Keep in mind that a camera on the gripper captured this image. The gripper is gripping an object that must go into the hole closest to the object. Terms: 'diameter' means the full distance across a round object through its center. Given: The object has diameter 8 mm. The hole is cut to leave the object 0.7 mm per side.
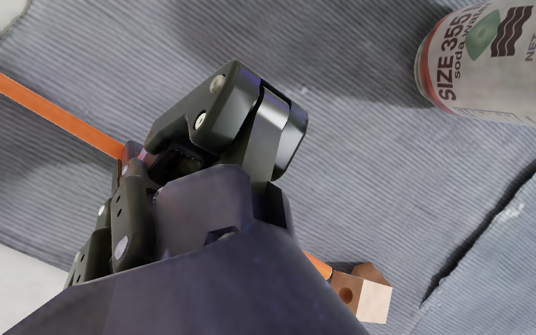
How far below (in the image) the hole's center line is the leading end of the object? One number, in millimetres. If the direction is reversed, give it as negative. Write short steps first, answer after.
Leading end at (328, 273), hole at (345, 295)
Gap along the axis ≈ 15.1 mm
Pushed straight in, it lands at (341, 277)
Its miss has a component of 17.2 px up in the image
Scale that way ≈ 1.74 px/mm
Offset = 17.2 / 1.74 = 9.9 mm
Answer: -9.9

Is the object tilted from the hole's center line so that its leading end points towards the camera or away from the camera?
Towards

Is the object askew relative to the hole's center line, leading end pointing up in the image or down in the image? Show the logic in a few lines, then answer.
Leading end at (328, 273)
50 mm back along its center line: (255, 231)
If it were straight, that would be at (270, 258)
The difference has a component of 25.2 px up in the image
At about 1.98 px/mm, that's 25.2 / 1.98 = 12.7 mm
Its tail end leans asin(12.7 / 50) = 15° that way, so its leading end points down in the image
Answer: Down

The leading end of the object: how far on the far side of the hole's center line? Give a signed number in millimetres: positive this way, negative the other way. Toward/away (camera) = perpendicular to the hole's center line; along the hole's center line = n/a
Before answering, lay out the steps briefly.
Leading end at (328, 273), hole at (345, 295)
Gap along the axis ≈ 15.1 mm
Pushed straight in, it lands at (341, 277)
Its miss has a component of 6.7 px away from the camera
Scale that way ≈ 1.49 px/mm
Offset = 6.7 / 1.49 = 4.5 mm
Answer: 4.5
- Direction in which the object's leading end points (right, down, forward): [0.83, 0.52, 0.19]
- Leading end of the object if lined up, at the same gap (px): (331, 292)
